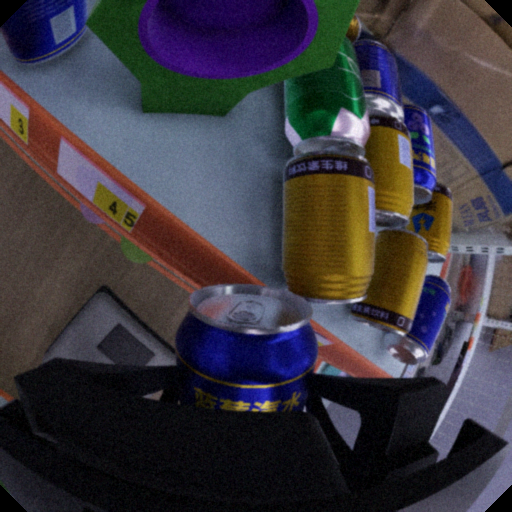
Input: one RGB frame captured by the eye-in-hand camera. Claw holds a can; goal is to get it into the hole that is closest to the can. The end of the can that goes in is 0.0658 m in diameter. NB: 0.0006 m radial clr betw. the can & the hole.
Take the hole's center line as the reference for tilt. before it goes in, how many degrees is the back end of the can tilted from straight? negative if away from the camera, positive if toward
-3°

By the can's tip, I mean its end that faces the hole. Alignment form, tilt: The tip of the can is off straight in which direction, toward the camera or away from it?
The tip is off straight by 3° toward the camera.

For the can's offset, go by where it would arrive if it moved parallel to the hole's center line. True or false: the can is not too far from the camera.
False

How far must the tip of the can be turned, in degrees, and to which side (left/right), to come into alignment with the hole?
10 degrees, left

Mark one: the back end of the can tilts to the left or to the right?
left

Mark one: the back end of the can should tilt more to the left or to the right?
right

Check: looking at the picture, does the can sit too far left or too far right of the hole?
Too far right
